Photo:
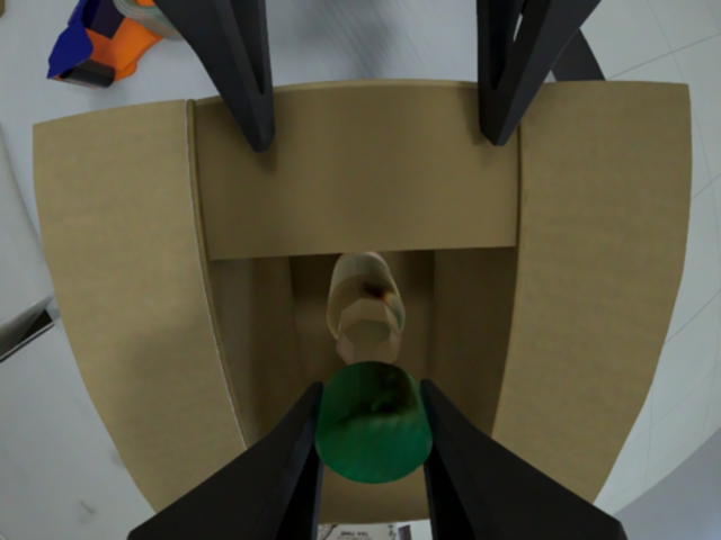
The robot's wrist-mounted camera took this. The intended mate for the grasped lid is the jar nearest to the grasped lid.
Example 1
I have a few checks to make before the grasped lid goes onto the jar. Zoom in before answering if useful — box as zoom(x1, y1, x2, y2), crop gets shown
zoom(260, 280, 480, 500)
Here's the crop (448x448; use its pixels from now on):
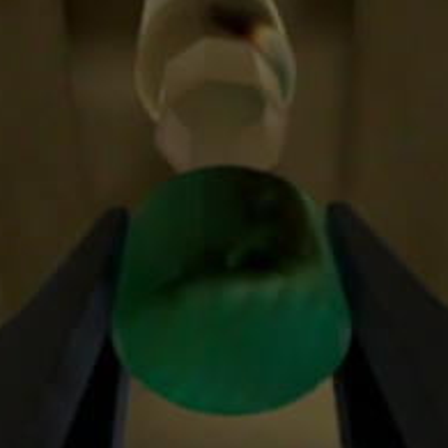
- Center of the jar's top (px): (221, 133)
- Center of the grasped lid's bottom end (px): (227, 250)
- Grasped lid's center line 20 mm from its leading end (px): (228, 334)
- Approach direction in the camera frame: [-0.01, -0.28, 0.96]
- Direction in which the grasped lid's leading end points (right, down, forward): [0.02, -0.23, 0.97]
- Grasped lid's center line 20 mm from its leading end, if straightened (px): (232, 339)
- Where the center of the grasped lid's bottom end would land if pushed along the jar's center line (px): (220, 147)
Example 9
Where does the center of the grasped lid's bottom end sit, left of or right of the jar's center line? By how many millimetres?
Left, 0.3 mm
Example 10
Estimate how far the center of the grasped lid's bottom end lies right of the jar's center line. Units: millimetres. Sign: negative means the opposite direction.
-0.3
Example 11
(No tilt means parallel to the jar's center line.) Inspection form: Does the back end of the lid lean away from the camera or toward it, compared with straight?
The back end leans 3° toward the camera.
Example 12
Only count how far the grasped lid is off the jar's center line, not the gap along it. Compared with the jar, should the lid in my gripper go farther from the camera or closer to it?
It should go closer to the camera.
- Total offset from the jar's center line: 3.2 mm
